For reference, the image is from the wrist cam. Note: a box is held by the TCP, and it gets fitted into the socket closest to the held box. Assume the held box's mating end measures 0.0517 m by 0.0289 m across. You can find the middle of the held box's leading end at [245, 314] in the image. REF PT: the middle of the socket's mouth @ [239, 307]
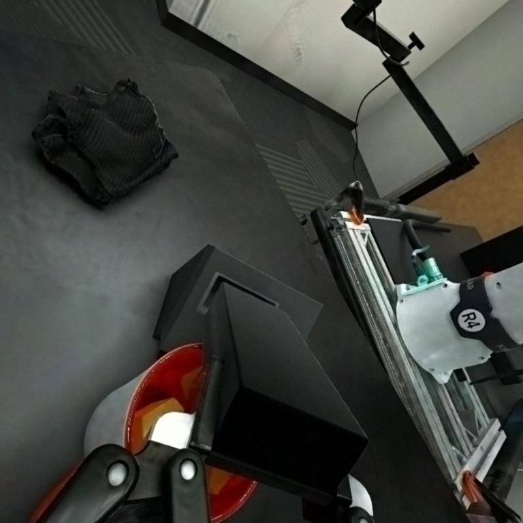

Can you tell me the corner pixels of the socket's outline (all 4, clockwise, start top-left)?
[218, 274], [276, 304], [258, 337], [199, 309]
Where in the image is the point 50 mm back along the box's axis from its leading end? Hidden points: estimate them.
[255, 346]
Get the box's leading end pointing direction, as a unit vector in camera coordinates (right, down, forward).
[-0.15, -0.20, 0.97]
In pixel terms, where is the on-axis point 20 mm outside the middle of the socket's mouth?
[244, 313]
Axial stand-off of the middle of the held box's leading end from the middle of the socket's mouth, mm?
25 mm
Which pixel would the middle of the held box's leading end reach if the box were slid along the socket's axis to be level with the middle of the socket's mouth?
[238, 306]
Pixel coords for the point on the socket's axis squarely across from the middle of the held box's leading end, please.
[246, 315]
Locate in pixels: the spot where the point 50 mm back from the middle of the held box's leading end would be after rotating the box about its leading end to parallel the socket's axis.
[265, 337]
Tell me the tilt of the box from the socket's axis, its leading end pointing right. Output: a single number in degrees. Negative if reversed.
6.7
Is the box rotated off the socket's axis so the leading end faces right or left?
Right
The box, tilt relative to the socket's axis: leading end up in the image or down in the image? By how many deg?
Up, 5.6 deg
